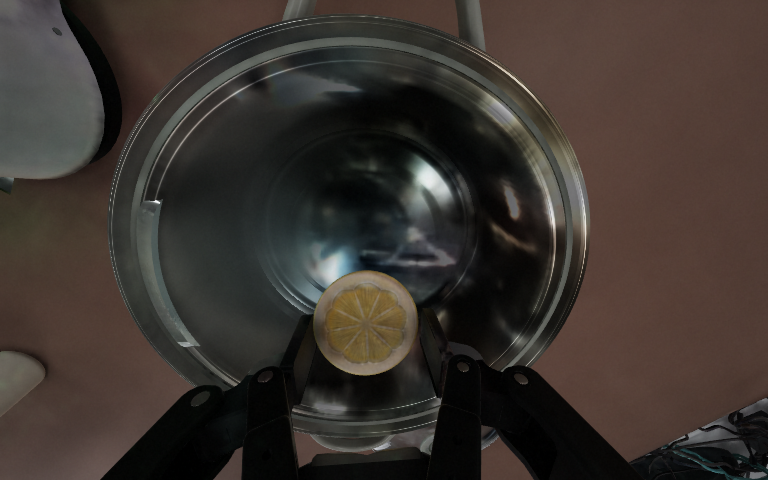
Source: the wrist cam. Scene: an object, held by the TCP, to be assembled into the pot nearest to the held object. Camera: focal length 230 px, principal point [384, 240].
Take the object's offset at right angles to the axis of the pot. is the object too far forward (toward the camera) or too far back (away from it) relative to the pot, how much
too far back, 12 mm

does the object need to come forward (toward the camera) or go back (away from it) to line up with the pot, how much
forward, 12 mm
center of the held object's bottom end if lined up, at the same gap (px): [365, 303]

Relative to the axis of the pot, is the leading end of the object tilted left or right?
right

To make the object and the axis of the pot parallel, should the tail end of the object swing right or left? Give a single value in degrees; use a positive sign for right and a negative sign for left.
2
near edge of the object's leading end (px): [368, 269]
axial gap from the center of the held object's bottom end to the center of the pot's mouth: 11 mm
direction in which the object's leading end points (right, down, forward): [-0.04, -0.03, 1.00]
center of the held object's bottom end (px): [366, 321]
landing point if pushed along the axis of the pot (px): [366, 308]
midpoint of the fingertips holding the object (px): [366, 318]

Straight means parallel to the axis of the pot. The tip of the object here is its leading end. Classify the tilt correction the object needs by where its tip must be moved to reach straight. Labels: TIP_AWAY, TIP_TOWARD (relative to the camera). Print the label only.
TIP_TOWARD

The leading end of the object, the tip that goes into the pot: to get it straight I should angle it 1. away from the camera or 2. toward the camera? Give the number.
2
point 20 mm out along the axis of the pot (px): [365, 314]
